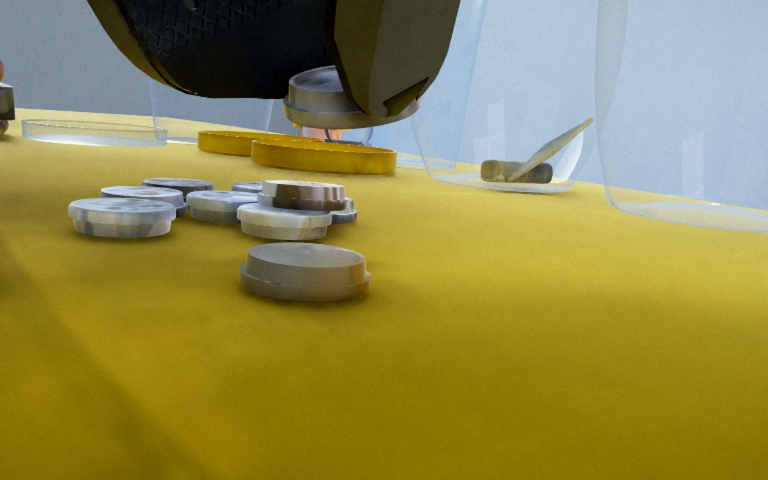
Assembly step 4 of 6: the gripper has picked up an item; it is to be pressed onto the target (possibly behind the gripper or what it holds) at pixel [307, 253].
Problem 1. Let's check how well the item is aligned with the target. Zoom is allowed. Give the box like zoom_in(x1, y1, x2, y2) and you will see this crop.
zoom_in(220, 70, 530, 380)
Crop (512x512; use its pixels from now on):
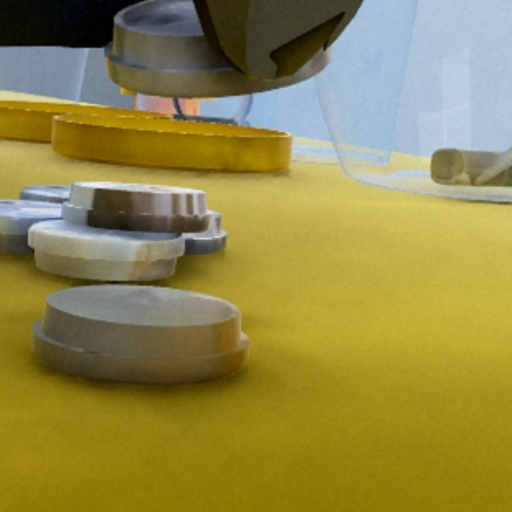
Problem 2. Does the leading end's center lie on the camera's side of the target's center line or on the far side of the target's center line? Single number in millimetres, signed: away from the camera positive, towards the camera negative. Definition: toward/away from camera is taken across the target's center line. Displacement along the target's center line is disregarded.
-0.6
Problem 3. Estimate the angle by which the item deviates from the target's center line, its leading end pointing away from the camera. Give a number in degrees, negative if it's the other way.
15
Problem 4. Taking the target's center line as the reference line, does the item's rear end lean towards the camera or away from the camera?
Towards
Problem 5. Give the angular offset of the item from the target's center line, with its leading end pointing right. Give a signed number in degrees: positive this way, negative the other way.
9
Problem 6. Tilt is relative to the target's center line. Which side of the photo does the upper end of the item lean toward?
The left.
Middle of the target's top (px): (143, 303)
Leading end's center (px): (220, 66)
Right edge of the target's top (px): (241, 309)
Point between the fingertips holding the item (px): (211, 77)
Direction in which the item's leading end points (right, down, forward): [0.06, 0.90, 0.42]
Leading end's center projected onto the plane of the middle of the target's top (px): (203, 307)
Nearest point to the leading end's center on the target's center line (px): (158, 61)
